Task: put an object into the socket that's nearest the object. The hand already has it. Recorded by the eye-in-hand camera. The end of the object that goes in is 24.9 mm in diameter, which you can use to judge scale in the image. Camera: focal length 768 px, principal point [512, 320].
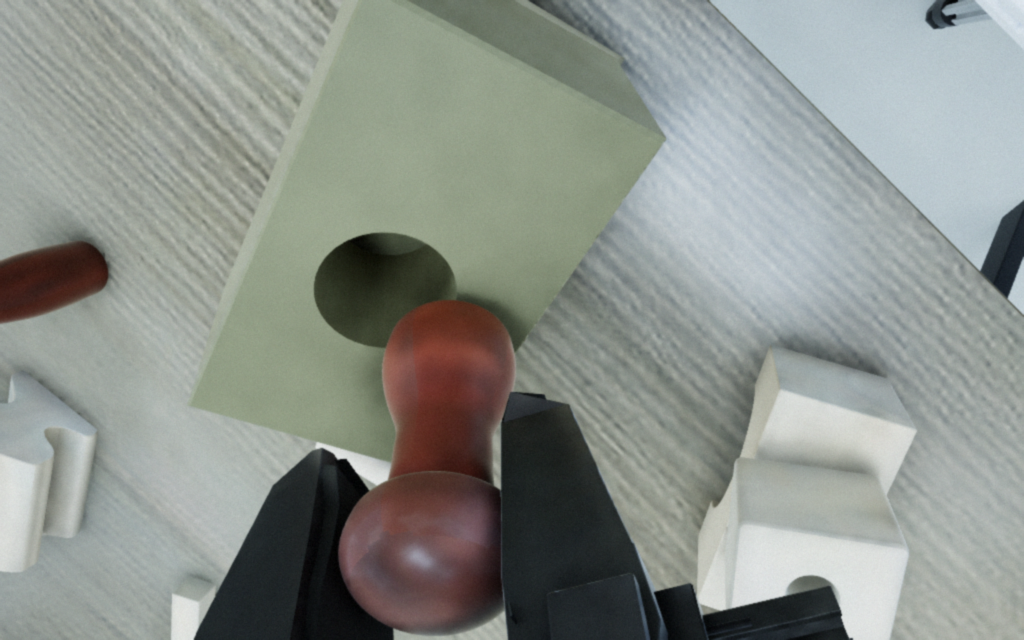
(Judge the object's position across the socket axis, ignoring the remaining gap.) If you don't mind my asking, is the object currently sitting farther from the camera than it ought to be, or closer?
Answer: farther
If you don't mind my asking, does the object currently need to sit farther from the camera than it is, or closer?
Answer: closer
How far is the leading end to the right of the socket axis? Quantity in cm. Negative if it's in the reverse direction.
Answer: 1.2
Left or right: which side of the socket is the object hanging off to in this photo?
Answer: right
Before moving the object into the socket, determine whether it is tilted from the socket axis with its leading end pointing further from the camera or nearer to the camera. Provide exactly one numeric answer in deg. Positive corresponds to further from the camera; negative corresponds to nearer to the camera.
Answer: 0
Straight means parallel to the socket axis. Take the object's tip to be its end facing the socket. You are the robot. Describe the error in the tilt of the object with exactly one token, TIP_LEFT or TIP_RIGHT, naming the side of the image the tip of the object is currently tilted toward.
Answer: TIP_RIGHT
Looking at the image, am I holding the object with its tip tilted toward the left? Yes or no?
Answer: No
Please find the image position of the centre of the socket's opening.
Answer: [386, 293]
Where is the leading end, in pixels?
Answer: [451, 347]
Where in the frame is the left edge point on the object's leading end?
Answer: [389, 345]
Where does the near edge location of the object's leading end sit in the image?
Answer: [451, 297]
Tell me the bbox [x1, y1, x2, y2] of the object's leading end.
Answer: [389, 297, 512, 392]
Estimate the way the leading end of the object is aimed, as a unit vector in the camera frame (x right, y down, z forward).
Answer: [-0.02, -0.61, 0.79]
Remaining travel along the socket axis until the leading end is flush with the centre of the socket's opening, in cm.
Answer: 0.2 cm
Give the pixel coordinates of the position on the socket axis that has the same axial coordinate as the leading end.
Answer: [386, 300]
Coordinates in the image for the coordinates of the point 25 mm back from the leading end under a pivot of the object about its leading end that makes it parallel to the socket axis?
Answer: [458, 441]
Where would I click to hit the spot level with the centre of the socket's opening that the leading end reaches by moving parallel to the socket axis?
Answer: [450, 339]
